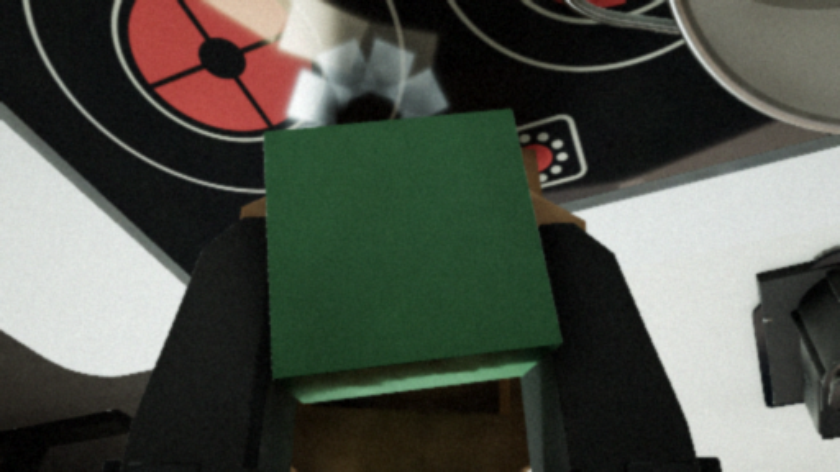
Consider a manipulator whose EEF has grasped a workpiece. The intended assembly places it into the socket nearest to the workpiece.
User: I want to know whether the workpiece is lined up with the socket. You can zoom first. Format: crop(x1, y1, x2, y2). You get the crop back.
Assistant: crop(240, 42, 670, 472)
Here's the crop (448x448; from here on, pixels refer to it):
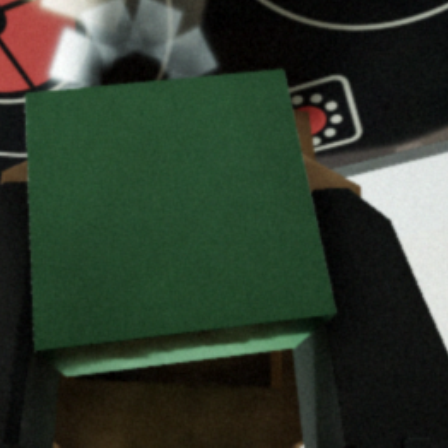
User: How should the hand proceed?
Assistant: Roll the workpiece 10° clockwise, as seen from its rear end. Then guide it straight in.
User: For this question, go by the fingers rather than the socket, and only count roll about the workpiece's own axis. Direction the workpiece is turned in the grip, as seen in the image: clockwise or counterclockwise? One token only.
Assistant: counterclockwise
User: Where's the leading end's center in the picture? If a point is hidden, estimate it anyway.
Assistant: (170, 253)
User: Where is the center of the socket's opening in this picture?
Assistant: (176, 278)
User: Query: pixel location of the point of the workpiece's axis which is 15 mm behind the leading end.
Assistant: (170, 223)
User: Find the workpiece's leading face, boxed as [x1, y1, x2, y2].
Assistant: [53, 146, 299, 377]
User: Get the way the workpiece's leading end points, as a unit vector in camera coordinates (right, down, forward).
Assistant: [-0.03, 0.37, 0.93]
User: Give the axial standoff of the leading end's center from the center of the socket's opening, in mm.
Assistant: 16.2
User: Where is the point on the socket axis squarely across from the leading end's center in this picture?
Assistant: (175, 254)
